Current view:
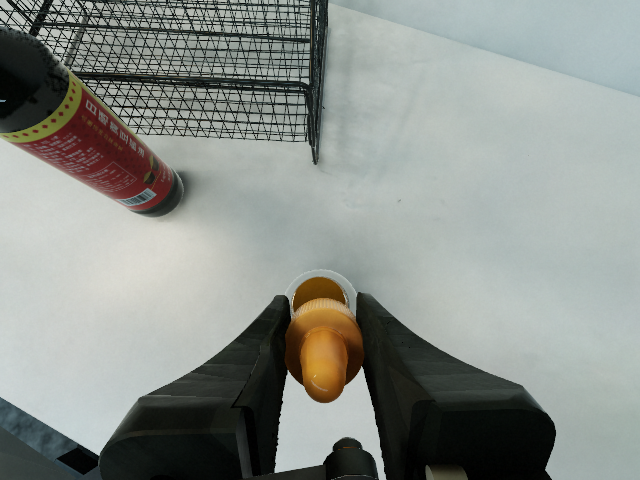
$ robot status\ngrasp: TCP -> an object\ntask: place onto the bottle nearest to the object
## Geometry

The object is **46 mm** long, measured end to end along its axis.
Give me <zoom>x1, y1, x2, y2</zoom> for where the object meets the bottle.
<zoom>200, 210, 410, 420</zoom>
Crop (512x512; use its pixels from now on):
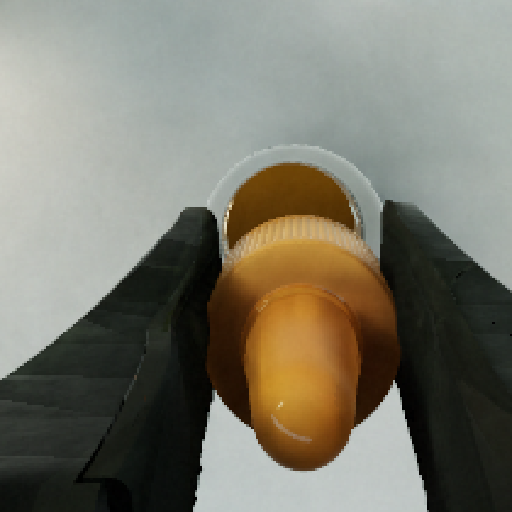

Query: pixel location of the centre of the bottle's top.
(290, 227)

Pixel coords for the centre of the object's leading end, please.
(301, 302)

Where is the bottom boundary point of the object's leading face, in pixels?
(301, 391)

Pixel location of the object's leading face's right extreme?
(389, 302)

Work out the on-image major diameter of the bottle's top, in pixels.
132 px

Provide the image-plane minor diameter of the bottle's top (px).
126 px

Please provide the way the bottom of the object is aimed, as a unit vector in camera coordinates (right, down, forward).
[0.01, 0.04, 1.00]

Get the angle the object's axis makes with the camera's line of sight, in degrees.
17°

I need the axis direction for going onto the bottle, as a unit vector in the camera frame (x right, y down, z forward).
[0.01, 0.27, 0.96]

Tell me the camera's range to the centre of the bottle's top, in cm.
13.4 cm

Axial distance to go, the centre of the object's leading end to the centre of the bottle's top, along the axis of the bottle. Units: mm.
Hard to tell when looking along the axis: probably 4 to 18 mm. A side view would settle it.

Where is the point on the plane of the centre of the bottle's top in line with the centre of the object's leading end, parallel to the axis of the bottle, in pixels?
(301, 299)

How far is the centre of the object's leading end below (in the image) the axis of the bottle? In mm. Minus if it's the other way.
13

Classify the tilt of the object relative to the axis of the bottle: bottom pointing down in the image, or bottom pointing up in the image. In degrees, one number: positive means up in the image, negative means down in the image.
14

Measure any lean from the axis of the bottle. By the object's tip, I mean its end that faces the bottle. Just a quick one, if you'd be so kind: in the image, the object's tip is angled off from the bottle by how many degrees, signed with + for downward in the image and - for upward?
-14°

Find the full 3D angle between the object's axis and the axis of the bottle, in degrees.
14°
